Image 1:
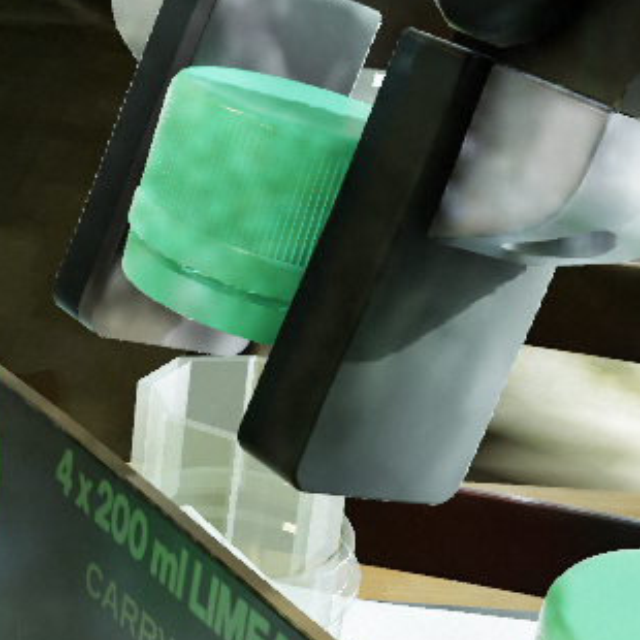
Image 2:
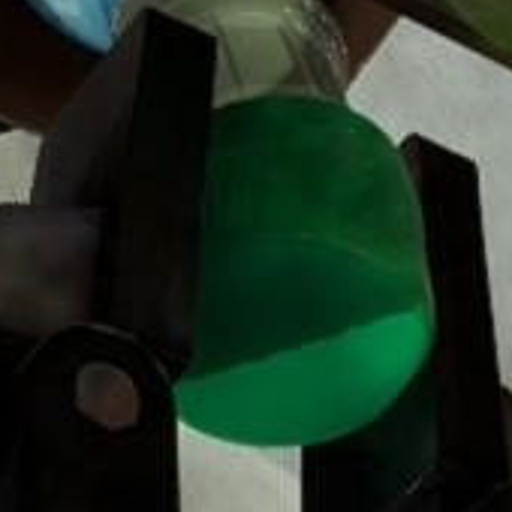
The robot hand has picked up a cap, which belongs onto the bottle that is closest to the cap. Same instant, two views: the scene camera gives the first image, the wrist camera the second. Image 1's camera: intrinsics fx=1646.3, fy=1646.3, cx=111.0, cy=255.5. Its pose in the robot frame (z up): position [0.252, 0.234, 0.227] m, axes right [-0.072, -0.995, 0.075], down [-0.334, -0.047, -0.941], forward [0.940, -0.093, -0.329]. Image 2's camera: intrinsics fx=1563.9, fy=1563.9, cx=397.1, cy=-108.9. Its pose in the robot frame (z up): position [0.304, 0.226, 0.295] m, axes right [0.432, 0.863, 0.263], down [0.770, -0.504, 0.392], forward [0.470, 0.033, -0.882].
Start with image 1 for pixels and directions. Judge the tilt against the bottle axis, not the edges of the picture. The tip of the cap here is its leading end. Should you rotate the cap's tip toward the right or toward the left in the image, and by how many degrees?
Toward the right, 10°

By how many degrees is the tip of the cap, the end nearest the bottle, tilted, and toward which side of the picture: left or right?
10° to the left

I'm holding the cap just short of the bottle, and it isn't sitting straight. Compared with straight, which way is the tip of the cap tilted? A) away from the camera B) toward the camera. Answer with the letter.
B

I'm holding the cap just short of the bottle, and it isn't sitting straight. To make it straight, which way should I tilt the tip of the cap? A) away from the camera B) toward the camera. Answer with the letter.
A

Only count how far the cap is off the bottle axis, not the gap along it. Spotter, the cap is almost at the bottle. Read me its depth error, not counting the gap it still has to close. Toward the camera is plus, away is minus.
+4.1 mm

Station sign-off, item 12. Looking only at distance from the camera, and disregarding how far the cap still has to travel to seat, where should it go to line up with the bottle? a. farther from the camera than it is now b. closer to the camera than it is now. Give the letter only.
a

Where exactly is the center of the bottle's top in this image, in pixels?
(246, 395)

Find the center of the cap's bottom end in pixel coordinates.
(254, 299)

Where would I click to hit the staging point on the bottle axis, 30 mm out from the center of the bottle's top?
(280, 88)

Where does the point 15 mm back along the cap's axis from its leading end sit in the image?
(302, 143)

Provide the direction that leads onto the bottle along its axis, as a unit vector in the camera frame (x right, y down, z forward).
[-0.07, 0.94, 0.33]

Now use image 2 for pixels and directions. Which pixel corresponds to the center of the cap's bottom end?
(276, 200)

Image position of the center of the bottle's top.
(264, 169)

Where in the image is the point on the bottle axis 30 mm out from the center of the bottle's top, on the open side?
(331, 366)

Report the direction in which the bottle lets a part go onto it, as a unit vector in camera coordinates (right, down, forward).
[-0.26, -0.39, 0.88]

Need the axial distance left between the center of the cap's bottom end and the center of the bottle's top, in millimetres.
11.3 mm

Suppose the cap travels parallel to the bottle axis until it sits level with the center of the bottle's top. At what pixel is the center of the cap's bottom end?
(254, 136)

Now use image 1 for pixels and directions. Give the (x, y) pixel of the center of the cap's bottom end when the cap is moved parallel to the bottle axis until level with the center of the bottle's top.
(241, 412)

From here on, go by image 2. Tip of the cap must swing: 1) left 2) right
1

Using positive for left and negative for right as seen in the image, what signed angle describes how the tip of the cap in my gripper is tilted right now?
-10°
